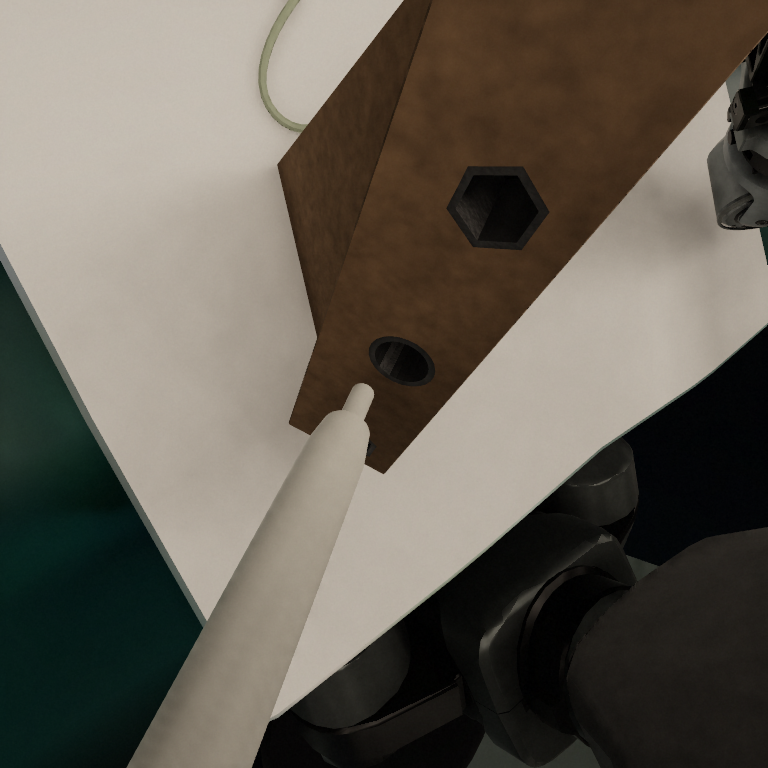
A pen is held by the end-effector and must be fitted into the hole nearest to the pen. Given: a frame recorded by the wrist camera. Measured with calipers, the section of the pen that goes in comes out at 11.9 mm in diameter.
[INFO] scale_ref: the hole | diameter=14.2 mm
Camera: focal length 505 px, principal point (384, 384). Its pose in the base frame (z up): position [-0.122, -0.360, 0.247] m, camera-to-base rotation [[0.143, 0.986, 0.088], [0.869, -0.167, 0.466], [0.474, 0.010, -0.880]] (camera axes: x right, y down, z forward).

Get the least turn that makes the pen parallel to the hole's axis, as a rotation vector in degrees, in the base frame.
[13, 15, 7]
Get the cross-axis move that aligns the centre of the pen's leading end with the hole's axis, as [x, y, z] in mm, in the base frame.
[5.0, 3.6, -1.5]
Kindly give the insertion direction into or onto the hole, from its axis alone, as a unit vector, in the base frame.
[-0.62, 0.71, -0.34]
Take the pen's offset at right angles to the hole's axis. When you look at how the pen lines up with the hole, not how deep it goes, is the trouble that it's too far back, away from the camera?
No
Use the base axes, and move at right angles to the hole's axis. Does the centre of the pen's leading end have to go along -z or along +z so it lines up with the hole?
-z
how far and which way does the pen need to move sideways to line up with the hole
4.8 mm right
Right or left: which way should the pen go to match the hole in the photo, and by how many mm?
Right, 4.8 mm
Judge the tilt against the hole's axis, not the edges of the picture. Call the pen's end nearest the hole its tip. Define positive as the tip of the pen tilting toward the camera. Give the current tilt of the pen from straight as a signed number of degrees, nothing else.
-20.5
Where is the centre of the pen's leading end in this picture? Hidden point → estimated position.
(363, 392)
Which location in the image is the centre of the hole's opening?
(401, 362)
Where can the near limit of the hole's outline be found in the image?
(410, 346)
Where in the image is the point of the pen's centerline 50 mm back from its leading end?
(275, 581)
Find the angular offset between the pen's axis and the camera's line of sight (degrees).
36.5 degrees
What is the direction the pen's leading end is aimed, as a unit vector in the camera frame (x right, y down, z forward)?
[0.22, -0.53, 0.82]
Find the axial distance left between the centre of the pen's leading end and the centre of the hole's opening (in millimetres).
16.0 mm
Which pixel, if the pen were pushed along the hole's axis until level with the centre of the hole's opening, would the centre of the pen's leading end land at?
(388, 344)
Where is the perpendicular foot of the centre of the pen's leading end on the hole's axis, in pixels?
(377, 411)
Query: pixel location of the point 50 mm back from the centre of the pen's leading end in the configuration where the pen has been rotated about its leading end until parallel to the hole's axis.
(246, 613)
